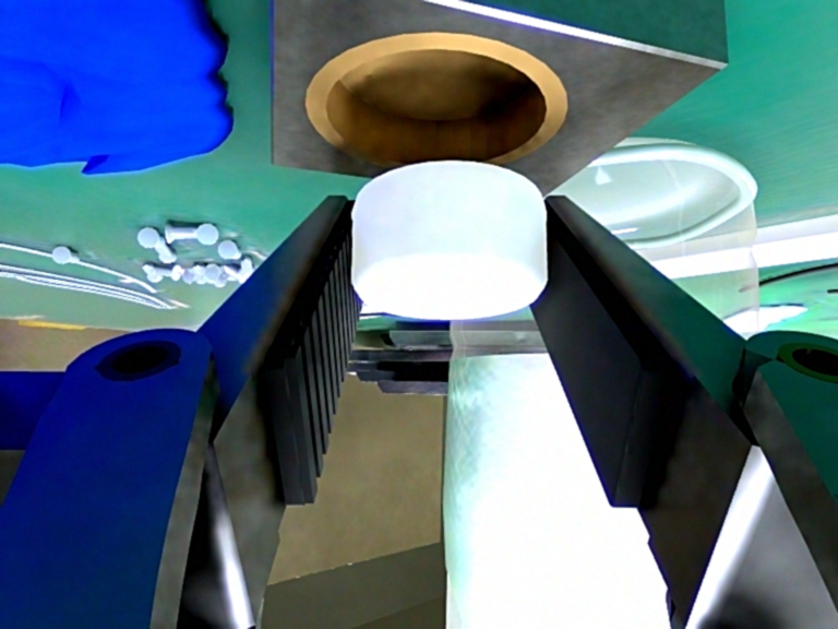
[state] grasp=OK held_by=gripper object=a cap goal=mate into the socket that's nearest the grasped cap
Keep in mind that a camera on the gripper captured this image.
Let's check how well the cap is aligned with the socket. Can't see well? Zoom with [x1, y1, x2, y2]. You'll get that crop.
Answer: [150, 0, 620, 470]
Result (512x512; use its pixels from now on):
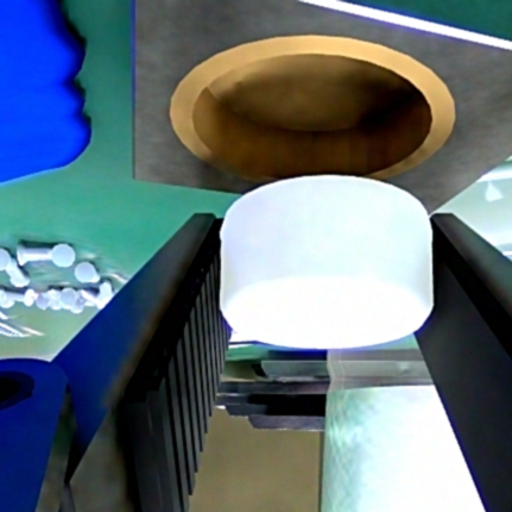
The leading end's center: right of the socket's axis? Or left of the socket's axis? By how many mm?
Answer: right, 2.6 mm
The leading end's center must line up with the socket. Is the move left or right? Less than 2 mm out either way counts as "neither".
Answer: left
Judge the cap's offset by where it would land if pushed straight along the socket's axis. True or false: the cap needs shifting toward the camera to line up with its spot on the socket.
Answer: True
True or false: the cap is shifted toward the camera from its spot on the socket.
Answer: False
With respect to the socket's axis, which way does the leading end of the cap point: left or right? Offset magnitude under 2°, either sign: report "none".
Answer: none
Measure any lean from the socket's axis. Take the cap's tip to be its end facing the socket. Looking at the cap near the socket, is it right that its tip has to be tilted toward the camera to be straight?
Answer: Yes
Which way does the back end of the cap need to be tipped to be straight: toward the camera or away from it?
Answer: The back end needs to be tipped away from the camera.
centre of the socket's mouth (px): [311, 130]
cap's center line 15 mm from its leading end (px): [325, 312]
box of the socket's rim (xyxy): [191, 53, 431, 181]
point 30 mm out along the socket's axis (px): [306, 319]
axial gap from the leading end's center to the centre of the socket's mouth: 11.8 mm
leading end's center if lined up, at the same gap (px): [309, 202]
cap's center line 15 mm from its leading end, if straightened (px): [323, 314]
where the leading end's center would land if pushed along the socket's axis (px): [326, 165]
